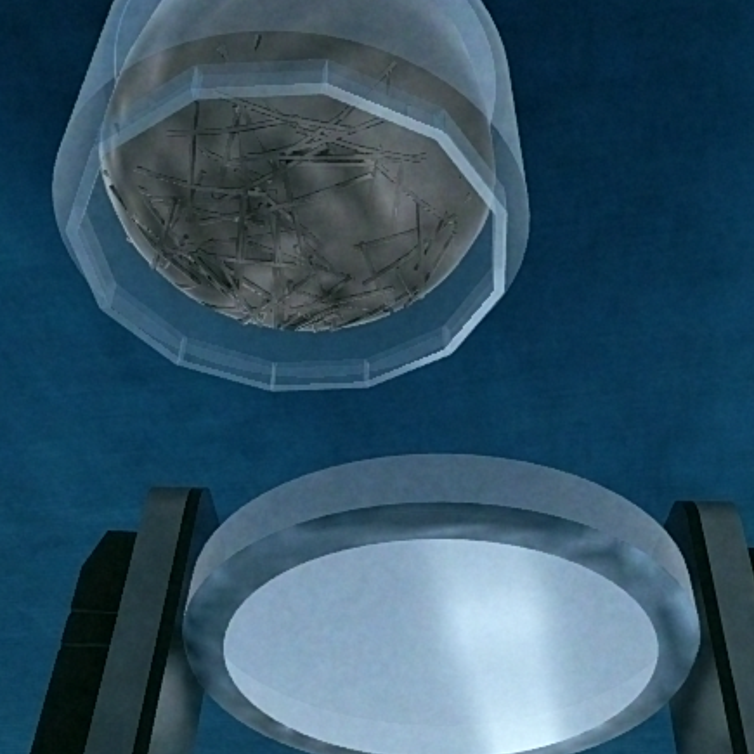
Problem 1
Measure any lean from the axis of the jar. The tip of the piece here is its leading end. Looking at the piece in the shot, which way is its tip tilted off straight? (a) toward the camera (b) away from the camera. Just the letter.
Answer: b

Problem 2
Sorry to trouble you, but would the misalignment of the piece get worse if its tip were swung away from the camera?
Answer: Yes

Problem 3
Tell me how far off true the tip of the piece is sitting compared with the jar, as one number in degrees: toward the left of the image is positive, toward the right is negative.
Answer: -2°

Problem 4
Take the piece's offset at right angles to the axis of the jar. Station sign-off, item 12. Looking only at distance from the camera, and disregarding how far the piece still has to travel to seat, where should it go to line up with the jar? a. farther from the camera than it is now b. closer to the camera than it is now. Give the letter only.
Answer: b

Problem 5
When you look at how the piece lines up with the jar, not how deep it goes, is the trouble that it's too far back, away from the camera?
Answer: Yes

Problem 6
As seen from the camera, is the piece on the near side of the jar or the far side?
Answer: far

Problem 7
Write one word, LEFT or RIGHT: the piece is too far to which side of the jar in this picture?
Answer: RIGHT

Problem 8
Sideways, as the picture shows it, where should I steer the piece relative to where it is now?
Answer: Further left

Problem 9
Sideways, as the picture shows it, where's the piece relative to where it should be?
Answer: Too far right
